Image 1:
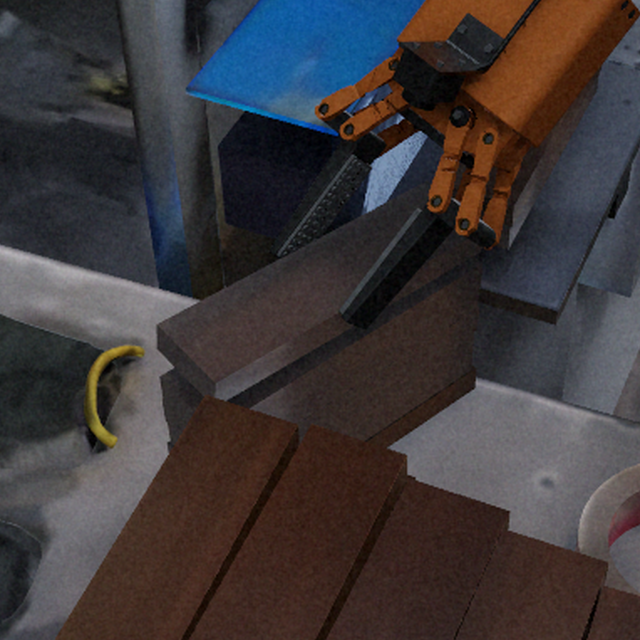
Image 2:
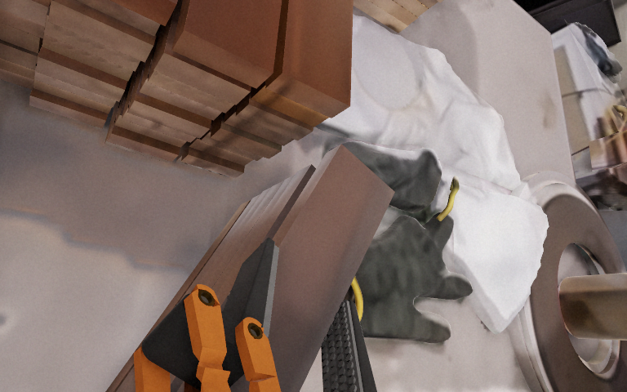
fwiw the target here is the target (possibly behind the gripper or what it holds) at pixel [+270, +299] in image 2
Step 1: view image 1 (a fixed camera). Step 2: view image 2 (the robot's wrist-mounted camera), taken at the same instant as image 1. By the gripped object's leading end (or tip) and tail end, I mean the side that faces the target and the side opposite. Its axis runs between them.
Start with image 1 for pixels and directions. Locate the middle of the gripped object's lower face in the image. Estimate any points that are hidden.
(327, 298)

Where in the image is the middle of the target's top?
(327, 317)

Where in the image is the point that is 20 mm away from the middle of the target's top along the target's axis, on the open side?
(326, 289)

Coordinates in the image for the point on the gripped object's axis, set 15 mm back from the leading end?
(329, 277)

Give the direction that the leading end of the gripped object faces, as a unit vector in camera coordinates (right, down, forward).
[-0.13, 0.68, 0.72]

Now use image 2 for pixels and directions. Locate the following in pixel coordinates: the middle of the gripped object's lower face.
(284, 298)

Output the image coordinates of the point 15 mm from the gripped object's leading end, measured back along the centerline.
(297, 297)

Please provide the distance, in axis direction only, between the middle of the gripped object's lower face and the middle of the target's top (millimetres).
14.4 mm

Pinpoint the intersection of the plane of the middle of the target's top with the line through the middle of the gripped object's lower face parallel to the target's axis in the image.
(270, 299)

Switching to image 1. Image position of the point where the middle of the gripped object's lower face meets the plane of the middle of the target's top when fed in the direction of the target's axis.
(327, 317)

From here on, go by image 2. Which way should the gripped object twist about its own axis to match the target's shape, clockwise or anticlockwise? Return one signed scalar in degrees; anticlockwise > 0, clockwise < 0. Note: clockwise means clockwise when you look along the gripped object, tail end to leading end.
-1

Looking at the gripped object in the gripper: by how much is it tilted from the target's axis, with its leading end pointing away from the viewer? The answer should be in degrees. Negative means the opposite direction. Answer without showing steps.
6

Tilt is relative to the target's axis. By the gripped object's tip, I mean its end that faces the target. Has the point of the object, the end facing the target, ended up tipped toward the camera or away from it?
Away from it

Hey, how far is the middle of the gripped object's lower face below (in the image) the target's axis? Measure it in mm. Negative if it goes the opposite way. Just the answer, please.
-0.3

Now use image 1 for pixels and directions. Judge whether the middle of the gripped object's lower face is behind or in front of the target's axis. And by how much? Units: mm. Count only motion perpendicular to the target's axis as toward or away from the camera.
In front, 0.3 mm

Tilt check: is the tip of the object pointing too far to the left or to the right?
left

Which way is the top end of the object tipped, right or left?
It's tipped right.
